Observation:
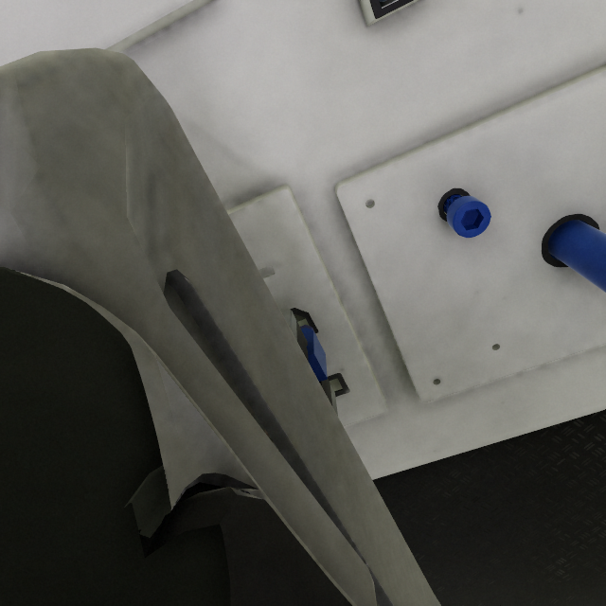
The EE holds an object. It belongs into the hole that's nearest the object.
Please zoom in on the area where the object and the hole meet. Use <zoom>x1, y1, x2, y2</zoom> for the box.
<zoom>240, 270, 360, 390</zoom>
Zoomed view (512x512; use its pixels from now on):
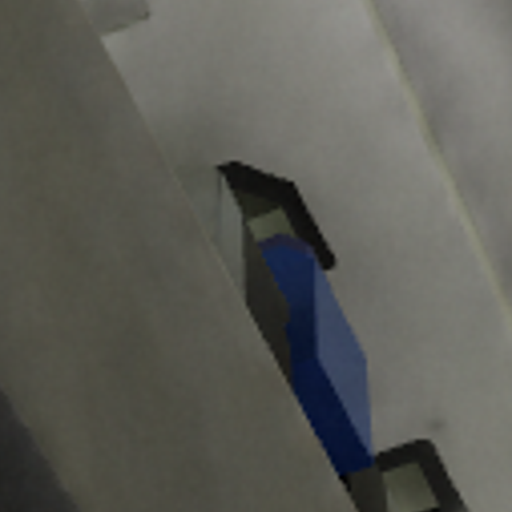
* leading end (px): (237, 288)
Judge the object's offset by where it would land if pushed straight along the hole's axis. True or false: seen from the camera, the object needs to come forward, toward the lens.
False
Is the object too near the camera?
Yes
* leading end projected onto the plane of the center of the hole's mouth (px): (238, 232)
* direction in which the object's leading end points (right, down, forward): [0.01, -0.46, 0.89]
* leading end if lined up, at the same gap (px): (198, 303)
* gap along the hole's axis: 11 mm
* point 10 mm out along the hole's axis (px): (198, 300)
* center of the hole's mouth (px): (201, 247)
